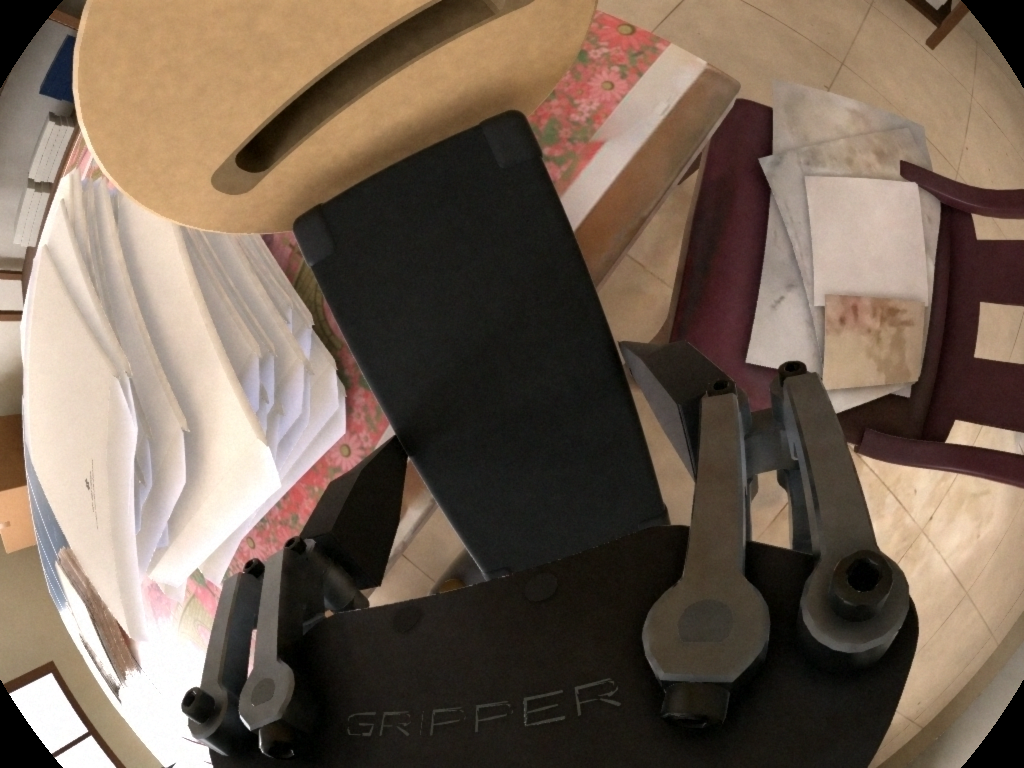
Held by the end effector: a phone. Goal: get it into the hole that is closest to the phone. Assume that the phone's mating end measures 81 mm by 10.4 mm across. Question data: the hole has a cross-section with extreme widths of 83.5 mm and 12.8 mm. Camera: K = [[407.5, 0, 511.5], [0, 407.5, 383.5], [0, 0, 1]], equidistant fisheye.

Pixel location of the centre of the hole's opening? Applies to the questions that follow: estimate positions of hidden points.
[358, 73]
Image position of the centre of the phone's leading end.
[396, 160]
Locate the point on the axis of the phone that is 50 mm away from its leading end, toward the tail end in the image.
[462, 304]
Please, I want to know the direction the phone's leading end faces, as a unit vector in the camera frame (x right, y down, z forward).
[-0.39, -0.87, -0.31]
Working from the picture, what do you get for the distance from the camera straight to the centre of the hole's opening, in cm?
11.5 cm
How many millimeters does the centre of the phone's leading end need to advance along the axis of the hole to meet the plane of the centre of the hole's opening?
9.4 mm
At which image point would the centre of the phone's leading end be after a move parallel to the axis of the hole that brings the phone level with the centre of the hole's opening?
[387, 140]
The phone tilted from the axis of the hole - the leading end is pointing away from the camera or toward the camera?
toward
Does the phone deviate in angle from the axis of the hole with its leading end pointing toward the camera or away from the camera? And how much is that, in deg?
toward, 20.6°
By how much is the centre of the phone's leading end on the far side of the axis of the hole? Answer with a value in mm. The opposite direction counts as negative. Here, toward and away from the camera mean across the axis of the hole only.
31.2
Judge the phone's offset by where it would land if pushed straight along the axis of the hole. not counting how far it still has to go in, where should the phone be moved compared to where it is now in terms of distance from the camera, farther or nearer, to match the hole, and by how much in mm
nearer, 31.2 mm
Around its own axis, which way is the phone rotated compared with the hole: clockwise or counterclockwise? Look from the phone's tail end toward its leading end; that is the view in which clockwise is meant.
clockwise
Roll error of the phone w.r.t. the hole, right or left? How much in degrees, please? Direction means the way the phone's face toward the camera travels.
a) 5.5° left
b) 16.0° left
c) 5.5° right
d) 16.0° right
c
